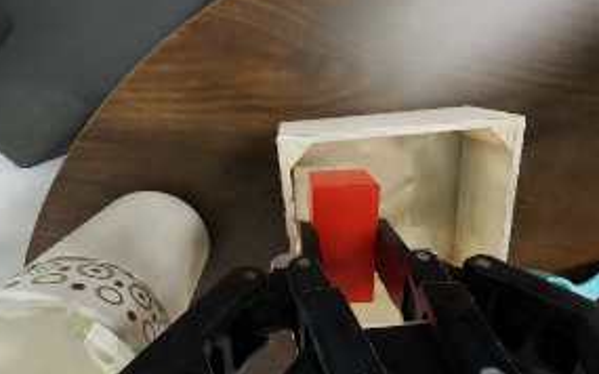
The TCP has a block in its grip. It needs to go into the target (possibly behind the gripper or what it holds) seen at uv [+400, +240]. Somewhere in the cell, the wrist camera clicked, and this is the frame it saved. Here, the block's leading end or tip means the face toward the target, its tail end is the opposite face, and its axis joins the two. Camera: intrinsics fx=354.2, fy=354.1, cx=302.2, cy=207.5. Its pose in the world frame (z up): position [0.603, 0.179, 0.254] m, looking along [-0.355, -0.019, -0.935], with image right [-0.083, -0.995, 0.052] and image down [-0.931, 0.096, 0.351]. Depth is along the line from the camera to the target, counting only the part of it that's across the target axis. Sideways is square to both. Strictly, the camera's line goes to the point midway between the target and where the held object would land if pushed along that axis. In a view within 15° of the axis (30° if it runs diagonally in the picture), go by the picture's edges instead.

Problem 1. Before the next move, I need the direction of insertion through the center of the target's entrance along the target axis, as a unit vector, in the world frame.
[0.00, 0.00, -1.00]

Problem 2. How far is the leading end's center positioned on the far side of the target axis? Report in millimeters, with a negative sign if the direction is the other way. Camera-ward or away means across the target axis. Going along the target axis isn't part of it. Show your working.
Leading end at (336, 224), target at (400, 240)
Gap along the axis ≈ 14.2 mm
Pushed straight in, it lands at (332, 214)
Its miss has a component of 54.1 px towards the camera
Scale that way ≈ 1.57 px/mm
Offset = 54.1 / 1.57 = 34.5 mm
Answer: -34.5

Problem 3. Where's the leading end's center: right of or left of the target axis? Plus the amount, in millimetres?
left, 26.8 mm

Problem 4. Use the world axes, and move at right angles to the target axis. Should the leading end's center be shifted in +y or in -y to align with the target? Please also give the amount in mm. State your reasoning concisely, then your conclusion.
Move right ≈ 26.8 mm, along [0.42, -0.91, 0.00]
Move away from the camera ≈ 34.6 mm, along [-0.91, -0.42, 0.00]
y: 26.8 × -0.91 + 34.6 × -0.42 = -38.9 mm
Answer: -y, 38.9 mm

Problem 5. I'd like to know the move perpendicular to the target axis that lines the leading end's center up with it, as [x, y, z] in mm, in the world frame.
[-20.2, -38.8, 0.0]

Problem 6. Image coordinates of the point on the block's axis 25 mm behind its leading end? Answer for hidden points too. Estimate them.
(344, 245)

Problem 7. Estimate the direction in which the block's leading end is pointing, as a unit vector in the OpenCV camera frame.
[-0.07, -0.34, 0.94]

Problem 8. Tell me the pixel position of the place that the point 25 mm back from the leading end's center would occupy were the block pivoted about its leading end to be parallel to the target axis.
(343, 246)
